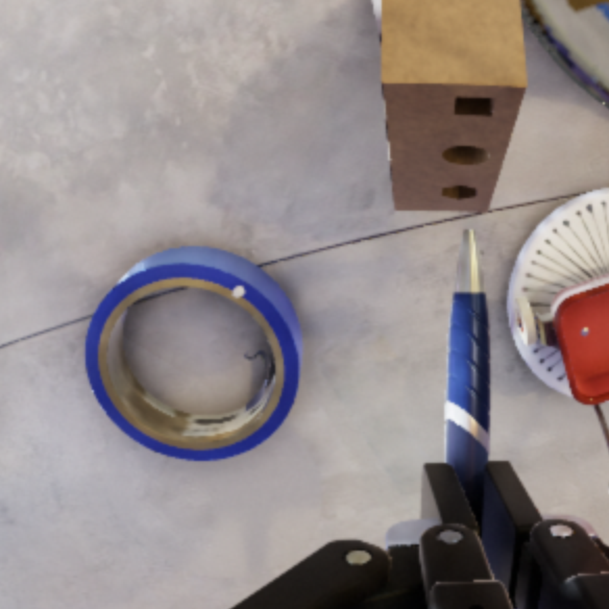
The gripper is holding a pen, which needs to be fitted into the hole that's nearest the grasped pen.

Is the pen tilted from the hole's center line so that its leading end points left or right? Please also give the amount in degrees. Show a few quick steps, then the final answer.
Leading end at (469, 229)
50 mm back along its center line: (467, 430)
If it were straight, that would be at (467, 434)
The difference has a component of 0.1 px right
At about 4.08 px/mm, that's 0.1 / 4.08 = 0.0 mm
Its rear end leans asin(0.0 / 50) = 0° that way
So: 0°
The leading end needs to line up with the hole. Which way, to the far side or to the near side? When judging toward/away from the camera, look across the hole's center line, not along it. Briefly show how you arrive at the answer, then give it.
Leading end at (469, 229), hole at (465, 155)
Gap along the axis ≈ 22.6 mm
Pushed straight in, it lands at (467, 147)
Its miss has a component of 8.4 px to the near side
Scale that way ≈ 1.58 px/mm
Offset = 8.4 / 1.58 = 5.3 mm
So: far side
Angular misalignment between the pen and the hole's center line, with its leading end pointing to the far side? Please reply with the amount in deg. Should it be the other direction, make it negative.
-12
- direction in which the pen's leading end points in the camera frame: [-0.01, -0.98, -0.20]
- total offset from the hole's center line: 5.3 mm
